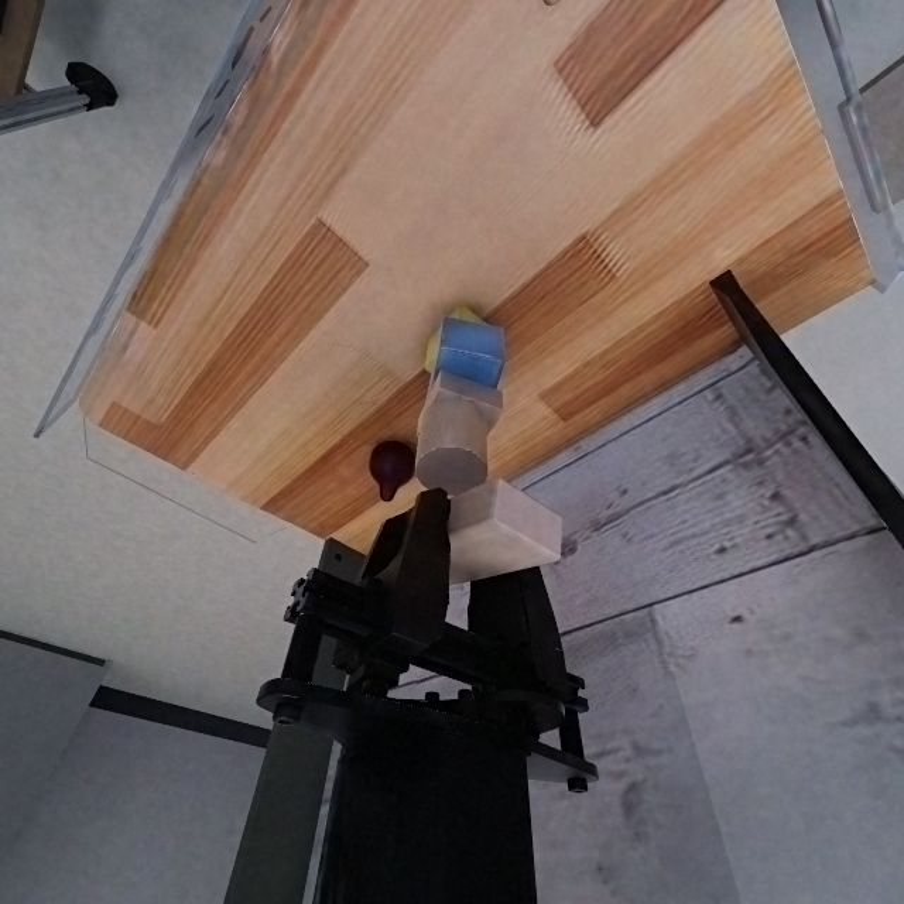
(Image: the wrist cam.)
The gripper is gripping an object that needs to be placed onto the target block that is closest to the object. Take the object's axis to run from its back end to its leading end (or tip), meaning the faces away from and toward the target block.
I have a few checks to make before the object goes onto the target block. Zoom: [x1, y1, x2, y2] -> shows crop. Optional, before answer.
[360, 350, 650, 640]
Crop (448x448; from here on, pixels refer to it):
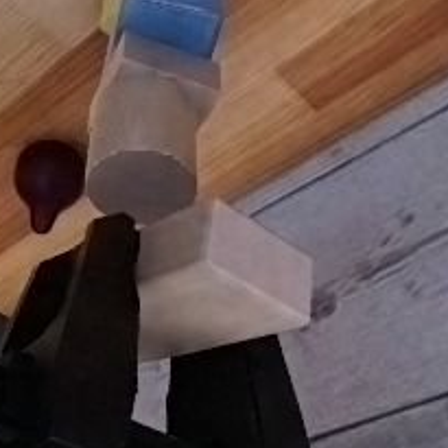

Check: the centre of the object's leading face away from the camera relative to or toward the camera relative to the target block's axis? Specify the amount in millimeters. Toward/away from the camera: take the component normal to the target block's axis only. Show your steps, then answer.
Leading end at (165, 263), target block at (140, 189)
Gap along the axis ≈ 27.5 mm
Pushed straight on, it lands at (166, 175)
Its miss has a component of 15.7 px toward the camera
Scale that way ≈ 2.7 px/mm
Offset = 15.7 / 2.7 = 5.8 mm
Answer: Toward, 5.8 mm

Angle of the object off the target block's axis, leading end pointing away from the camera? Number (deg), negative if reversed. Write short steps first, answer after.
If it were straight, the object would be seen about 53° from end-on
It's seen about 64° from end-on
Its back end leans 64 - 53 = 11° away from the camera, so its leading end points toward the camera
Answer: -11

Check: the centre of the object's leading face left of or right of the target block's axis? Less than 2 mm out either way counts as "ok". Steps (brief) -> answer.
Leading end at (165, 263), target block at (140, 189)
Gap along the axis ≈ 27.5 mm
Pushed straight on, it lands at (166, 175)
Its miss has a component of 25.5 px right
Scale that way ≈ 3.93 px/mm
Offset = 25.5 / 3.93 = 6.5 mm
Answer: Right

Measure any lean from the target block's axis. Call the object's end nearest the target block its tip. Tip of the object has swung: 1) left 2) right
2

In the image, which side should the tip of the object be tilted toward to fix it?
Left
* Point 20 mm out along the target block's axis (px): (137, 251)
